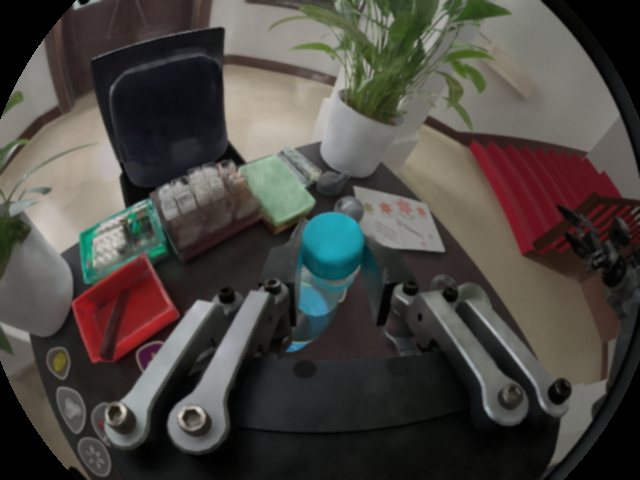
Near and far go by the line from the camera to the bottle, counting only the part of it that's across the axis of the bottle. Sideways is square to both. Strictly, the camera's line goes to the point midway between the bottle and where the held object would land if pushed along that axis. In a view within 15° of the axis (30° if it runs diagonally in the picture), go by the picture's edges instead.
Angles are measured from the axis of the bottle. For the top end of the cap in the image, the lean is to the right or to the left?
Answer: left
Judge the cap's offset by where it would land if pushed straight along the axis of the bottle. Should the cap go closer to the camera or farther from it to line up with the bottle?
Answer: Farther
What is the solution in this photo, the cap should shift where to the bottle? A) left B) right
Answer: B
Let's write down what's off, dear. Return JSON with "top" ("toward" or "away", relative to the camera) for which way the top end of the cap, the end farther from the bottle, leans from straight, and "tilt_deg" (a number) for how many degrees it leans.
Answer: {"top": "toward", "tilt_deg": 8}
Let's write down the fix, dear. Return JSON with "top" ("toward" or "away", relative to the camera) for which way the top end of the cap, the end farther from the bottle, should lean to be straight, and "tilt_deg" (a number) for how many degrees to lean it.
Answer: {"top": "away", "tilt_deg": 8}
